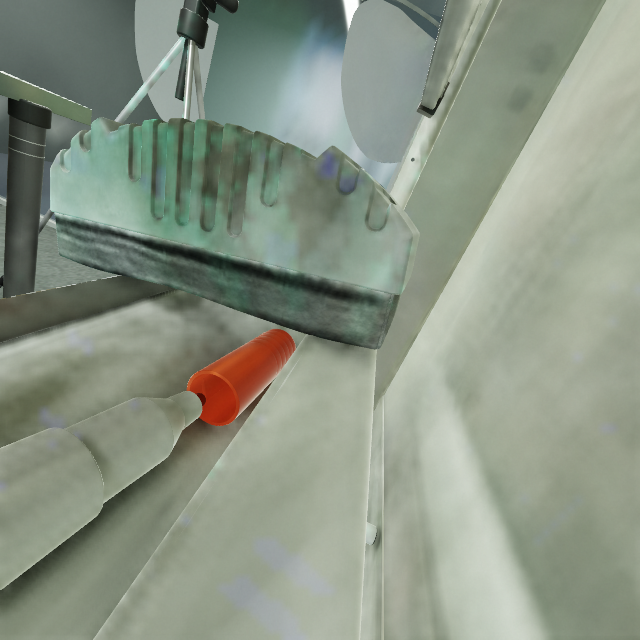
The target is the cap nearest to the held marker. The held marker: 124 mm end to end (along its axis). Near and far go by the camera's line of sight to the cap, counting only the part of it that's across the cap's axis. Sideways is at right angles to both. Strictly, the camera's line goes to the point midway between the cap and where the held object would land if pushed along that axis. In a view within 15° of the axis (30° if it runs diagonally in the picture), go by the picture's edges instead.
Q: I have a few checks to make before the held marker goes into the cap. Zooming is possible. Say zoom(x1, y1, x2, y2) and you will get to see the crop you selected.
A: zoom(90, 320, 280, 510)
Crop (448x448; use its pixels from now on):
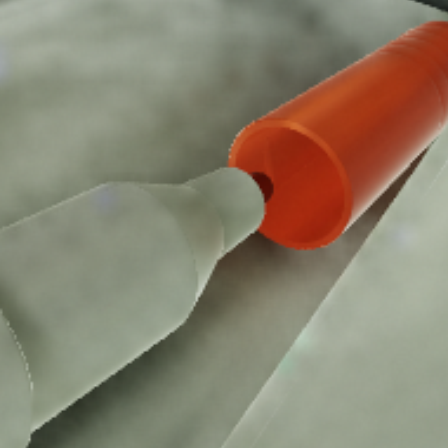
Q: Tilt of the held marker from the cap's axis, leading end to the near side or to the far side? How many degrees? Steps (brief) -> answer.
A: If it were straight, the held marker would be seen about 46° from end-on
It's seen about 48° from end-on
Its rear end leans 48 - 46 = 2° to the far side, so its leading end points to the near side
Final answer: near side, 2 deg
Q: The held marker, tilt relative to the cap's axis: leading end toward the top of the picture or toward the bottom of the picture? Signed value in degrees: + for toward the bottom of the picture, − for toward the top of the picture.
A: 6
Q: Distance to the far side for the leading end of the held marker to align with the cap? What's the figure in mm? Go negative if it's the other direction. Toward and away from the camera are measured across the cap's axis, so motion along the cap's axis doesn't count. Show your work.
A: Leading end at [266, 183], cap at [288, 185]
Gap along the axis ≈ 3.3 mm
Pushed straight in, it lands at [285, 168]
Its miss has a component of 8.2 px to the near side
Scale that way ≈ 6.98 px/mm
Offset = 8.2 / 6.98 = 1.2 mm
Final answer: 1.2
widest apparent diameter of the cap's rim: 127 px
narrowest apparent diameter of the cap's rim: 97 px
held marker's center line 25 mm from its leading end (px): [28, 318]
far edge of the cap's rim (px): [250, 214]
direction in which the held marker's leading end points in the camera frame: [0.35, -0.17, 0.92]
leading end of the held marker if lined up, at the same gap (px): [269, 200]
